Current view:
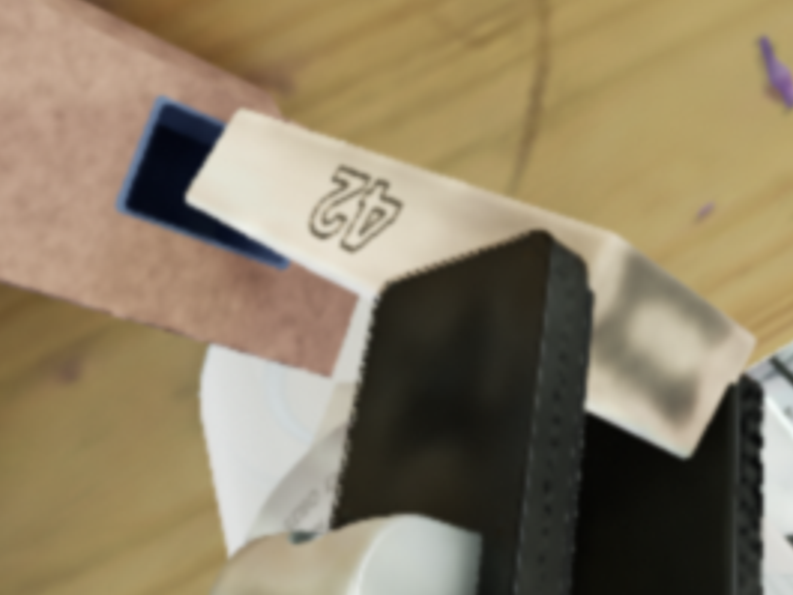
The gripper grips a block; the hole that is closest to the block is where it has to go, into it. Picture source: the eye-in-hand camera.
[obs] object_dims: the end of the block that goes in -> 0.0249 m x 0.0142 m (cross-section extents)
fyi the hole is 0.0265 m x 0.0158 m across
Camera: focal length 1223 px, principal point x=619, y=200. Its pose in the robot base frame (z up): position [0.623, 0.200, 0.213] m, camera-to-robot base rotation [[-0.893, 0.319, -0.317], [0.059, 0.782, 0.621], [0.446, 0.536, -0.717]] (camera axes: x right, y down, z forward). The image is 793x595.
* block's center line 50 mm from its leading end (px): x=500, y=288
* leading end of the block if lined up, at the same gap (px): x=281, y=195
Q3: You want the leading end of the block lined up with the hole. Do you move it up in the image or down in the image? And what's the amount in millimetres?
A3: 0.0 mm
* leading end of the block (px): x=283, y=195
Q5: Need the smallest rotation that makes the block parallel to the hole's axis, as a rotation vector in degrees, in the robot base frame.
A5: [4, -7, 0]
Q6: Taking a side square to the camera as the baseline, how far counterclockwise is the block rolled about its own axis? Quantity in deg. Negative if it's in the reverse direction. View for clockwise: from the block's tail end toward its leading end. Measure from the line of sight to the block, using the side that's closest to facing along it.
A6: -7
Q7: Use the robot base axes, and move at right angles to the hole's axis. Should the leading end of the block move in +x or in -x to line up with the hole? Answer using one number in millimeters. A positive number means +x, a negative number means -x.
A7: +0.2
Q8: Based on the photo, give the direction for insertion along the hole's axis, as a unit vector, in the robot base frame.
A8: [0.41, 0.31, -0.86]
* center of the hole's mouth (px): x=225, y=186
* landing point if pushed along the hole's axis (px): x=226, y=186
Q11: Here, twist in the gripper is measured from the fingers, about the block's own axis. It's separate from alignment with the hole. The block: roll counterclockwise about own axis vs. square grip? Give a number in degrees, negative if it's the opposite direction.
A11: +1
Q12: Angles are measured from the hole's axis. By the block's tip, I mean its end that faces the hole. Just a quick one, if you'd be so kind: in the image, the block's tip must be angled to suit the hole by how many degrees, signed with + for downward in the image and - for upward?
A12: +7°
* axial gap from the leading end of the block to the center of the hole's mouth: 15.2 mm
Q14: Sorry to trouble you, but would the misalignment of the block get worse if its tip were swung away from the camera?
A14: Yes
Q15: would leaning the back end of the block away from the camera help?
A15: yes
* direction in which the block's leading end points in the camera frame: [-0.67, -0.20, 0.72]
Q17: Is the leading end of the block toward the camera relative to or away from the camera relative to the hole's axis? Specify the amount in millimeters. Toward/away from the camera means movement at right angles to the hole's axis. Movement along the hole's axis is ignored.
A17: away, 0.2 mm
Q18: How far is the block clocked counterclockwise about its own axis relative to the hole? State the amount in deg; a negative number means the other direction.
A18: -8
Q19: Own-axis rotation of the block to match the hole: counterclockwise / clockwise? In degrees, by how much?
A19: counterclockwise, 8°
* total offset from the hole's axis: 0.2 mm
